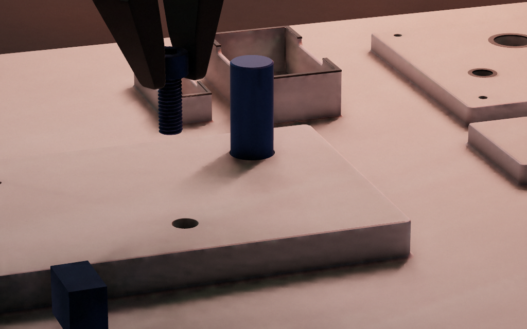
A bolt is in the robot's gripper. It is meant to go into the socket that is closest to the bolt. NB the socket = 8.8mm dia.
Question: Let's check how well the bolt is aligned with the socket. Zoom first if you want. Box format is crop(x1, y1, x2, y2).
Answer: crop(10, 0, 280, 270)
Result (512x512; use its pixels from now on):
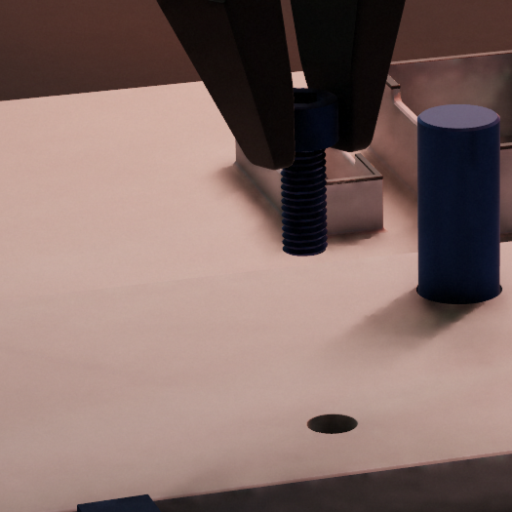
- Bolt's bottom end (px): (305, 249)
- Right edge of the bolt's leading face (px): (327, 249)
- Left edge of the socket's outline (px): (307, 423)
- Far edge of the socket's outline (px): (331, 413)
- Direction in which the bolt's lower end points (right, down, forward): [0.00, 0.93, 0.36]
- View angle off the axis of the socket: 67°
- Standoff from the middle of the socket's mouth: 32.1 mm
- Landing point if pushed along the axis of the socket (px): (307, 416)
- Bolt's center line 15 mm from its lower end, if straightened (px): (303, 169)

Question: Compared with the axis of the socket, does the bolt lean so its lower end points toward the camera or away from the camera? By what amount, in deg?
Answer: 0°

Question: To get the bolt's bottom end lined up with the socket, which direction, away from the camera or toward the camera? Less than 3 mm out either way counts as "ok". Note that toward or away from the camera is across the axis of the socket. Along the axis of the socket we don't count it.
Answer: Toward

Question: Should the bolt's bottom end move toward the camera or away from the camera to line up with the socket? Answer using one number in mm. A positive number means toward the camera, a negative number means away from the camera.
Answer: 3.7
